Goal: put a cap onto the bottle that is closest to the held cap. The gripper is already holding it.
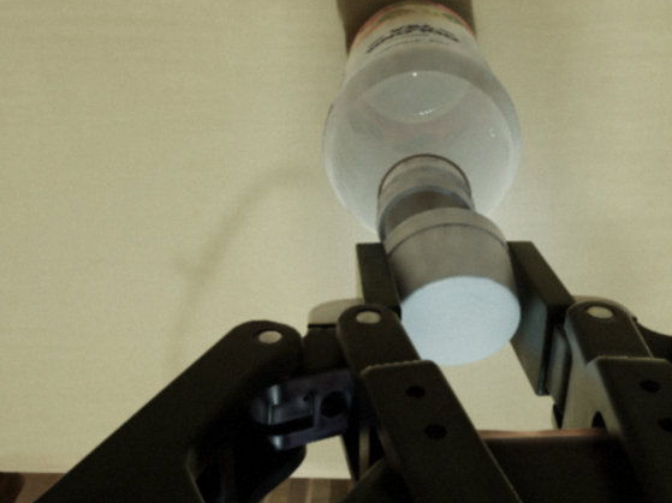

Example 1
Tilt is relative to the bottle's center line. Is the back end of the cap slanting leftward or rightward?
It slants rightward.

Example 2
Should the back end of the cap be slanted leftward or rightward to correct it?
It should be slanted leftward.

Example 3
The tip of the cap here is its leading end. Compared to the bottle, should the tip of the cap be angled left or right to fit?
Right.

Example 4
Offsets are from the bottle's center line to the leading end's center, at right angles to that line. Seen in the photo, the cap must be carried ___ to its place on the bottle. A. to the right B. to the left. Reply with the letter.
B

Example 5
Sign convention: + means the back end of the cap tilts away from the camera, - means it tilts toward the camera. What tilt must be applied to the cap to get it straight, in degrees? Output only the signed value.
-12

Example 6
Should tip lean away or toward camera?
away

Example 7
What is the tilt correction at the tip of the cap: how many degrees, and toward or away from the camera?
12° away from the camera

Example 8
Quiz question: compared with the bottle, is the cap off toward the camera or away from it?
Away from it
